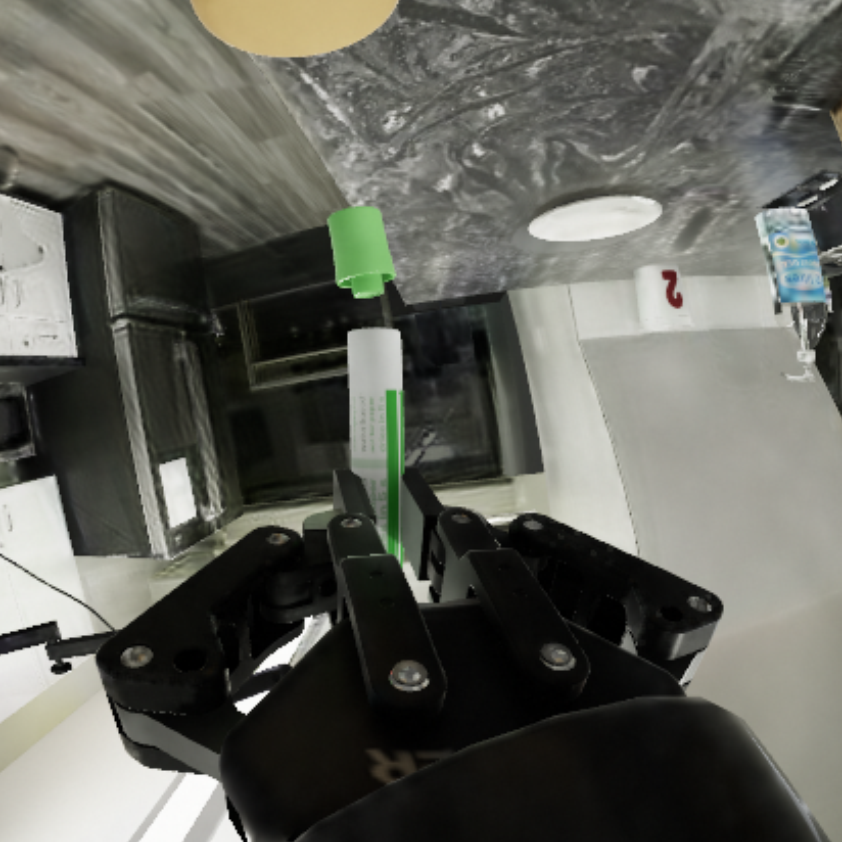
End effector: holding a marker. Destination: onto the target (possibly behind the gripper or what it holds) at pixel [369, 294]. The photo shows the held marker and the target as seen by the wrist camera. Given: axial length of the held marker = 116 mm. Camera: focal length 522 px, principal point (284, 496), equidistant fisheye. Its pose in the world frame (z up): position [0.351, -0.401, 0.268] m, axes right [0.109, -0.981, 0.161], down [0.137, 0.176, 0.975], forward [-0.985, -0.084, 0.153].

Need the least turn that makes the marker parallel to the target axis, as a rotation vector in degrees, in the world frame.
[7, 1, 0]
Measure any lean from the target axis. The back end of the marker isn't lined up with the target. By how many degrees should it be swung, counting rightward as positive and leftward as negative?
+7°
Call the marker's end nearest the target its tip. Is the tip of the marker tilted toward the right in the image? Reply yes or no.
yes
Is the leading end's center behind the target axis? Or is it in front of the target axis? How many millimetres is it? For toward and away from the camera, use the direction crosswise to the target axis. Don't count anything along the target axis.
Unclear from this view: somewhere between 2.0 mm behind and 16.0 mm behind. A closer look or another angle would help.
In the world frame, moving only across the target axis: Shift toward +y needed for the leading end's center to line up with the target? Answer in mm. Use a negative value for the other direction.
0.9
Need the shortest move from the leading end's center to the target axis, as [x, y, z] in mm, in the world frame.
[4.7, 0.9, 0.0]
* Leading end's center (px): (373, 331)
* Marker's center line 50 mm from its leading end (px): (378, 487)
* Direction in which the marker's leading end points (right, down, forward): [-0.04, -0.99, -0.17]
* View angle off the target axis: 78°
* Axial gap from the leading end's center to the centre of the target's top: 11.1 mm
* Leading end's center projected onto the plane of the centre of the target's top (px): (367, 298)
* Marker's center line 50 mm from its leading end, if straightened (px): (397, 485)
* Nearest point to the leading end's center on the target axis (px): (375, 329)
